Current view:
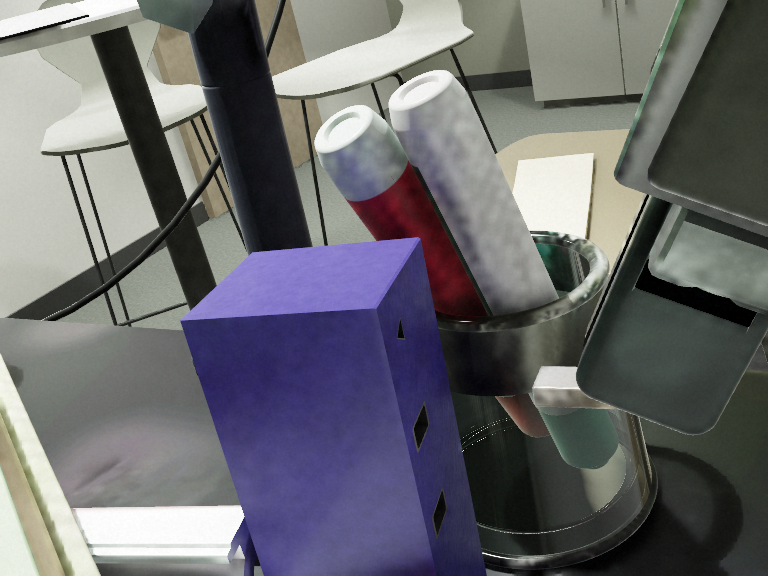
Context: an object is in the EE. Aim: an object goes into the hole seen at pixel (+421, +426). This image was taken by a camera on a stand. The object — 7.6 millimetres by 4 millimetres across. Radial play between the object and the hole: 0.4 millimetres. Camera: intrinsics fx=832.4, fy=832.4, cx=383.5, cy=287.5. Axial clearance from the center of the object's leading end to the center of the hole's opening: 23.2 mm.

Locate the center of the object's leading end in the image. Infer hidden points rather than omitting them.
(537, 385)

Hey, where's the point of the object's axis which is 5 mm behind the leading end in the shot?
(566, 386)

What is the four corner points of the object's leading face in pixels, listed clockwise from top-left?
(540, 364), (542, 384), (534, 407), (531, 387)

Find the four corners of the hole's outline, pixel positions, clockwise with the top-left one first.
(424, 403), (428, 424), (418, 449), (413, 428)

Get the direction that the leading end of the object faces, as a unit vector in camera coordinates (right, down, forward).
[-0.92, 0.02, 0.40]

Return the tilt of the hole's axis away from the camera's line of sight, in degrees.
73

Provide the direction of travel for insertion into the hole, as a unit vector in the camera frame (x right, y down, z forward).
[-0.94, 0.07, 0.33]

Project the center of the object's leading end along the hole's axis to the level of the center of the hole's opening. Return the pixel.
(409, 389)

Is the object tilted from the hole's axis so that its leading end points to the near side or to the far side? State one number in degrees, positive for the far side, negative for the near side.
4

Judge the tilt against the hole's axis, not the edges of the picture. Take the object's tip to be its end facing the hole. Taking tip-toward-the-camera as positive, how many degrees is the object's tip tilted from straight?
-4 degrees

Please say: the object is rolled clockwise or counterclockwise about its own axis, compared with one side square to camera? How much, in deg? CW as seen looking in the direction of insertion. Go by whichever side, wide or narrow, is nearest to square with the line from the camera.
32° counterclockwise

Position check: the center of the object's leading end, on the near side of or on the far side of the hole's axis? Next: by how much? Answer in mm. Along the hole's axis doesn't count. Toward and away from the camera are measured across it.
6.4 mm to the near side

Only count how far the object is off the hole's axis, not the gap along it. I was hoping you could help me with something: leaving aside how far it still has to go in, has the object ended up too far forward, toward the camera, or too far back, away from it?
forward

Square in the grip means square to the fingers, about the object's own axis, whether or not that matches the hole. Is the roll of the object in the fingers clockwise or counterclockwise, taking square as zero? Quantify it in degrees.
0°

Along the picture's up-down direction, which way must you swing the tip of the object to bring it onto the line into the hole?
Downward
